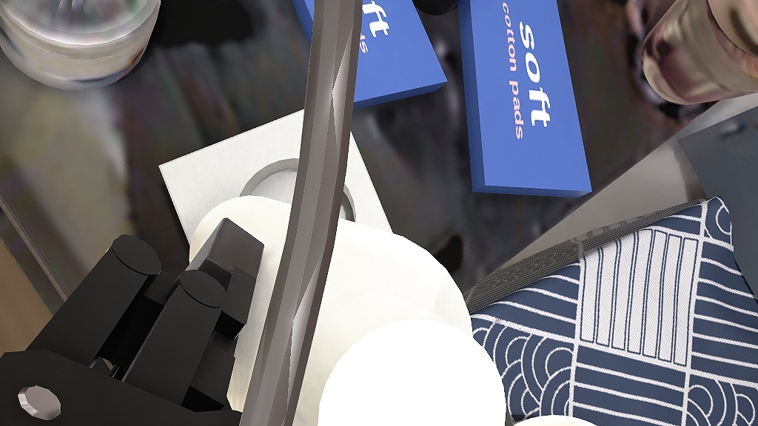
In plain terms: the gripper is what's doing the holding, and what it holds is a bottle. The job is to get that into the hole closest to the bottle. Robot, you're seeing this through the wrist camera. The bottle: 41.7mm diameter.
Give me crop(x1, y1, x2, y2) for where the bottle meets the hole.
crop(110, 66, 470, 426)
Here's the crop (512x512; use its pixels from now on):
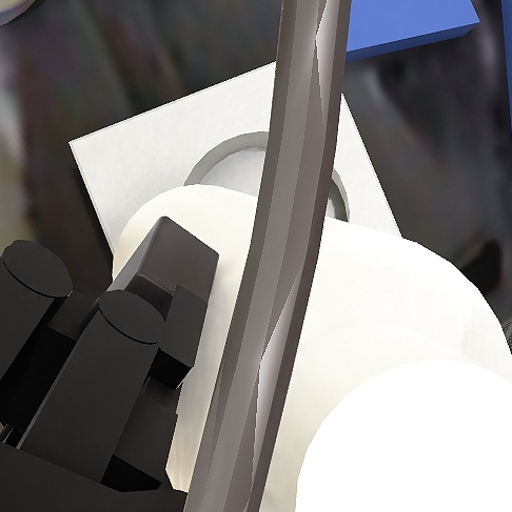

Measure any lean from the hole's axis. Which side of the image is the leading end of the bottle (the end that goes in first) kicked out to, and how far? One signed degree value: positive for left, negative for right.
11°

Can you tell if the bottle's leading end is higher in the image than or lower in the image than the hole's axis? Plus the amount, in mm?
Lower, 14 mm

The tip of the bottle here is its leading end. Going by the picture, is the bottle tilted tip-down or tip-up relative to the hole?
tip-up
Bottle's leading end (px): (200, 270)
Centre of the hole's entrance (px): (263, 215)
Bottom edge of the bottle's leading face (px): (197, 355)
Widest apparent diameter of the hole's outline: 173 px
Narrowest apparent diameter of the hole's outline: 169 px
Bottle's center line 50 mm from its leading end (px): (224, 293)
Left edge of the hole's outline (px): (177, 215)
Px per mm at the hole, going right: 4.0
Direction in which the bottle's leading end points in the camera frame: [-0.24, -0.05, 0.97]
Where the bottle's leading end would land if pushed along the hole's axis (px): (203, 272)
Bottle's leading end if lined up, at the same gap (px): (262, 212)
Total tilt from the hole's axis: 14 degrees
